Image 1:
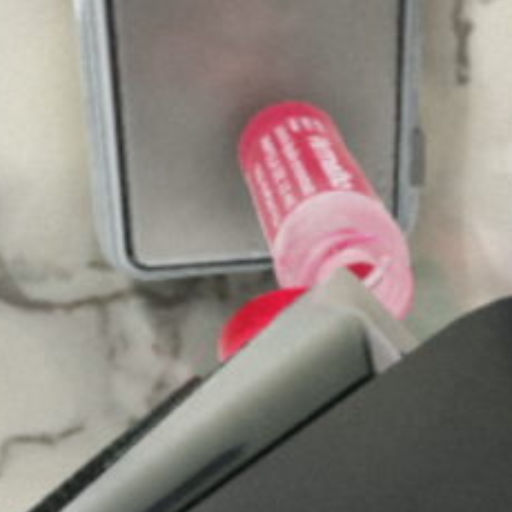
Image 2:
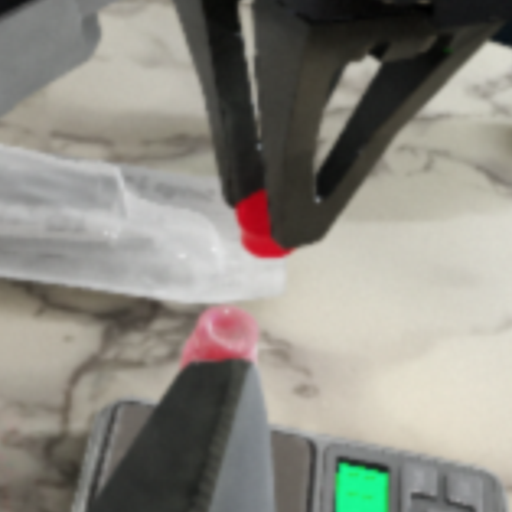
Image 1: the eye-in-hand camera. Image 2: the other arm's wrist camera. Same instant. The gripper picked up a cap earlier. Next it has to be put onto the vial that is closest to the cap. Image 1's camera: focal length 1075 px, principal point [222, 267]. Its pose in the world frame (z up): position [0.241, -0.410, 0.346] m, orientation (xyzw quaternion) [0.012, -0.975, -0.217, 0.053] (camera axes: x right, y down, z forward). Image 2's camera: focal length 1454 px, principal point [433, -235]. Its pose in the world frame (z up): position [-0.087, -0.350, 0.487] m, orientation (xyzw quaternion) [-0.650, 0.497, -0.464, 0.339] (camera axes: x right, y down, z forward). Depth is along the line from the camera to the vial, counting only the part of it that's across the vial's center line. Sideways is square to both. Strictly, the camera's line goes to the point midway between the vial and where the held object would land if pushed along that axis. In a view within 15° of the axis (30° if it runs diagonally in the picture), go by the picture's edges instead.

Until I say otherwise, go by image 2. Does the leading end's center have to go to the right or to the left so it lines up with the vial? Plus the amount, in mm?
Left, 4.3 mm

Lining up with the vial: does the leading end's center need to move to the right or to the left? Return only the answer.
Left

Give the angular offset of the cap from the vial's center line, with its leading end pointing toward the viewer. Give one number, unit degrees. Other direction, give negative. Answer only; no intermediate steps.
-4

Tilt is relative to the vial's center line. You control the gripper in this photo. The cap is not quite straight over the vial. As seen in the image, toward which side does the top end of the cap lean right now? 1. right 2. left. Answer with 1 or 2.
2

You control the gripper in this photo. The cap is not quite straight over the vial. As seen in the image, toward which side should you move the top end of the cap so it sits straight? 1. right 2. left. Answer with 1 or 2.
1

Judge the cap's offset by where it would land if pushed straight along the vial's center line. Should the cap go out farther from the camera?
No
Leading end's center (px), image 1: [287, 339]
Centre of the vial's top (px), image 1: [357, 296]
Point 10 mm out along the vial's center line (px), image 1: [374, 332]
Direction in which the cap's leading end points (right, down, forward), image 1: [-0.15, -0.62, 0.77]
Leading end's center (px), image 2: [271, 237]
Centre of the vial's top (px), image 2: [229, 326]
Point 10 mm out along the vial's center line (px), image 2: [237, 295]
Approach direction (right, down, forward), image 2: [-0.27, 0.90, 0.34]
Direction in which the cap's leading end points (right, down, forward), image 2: [-0.04, 0.92, 0.40]
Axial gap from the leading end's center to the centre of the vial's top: 19.5 mm
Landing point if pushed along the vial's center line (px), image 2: [254, 296]
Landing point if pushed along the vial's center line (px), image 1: [265, 267]

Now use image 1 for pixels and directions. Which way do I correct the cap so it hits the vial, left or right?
right

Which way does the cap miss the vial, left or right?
left
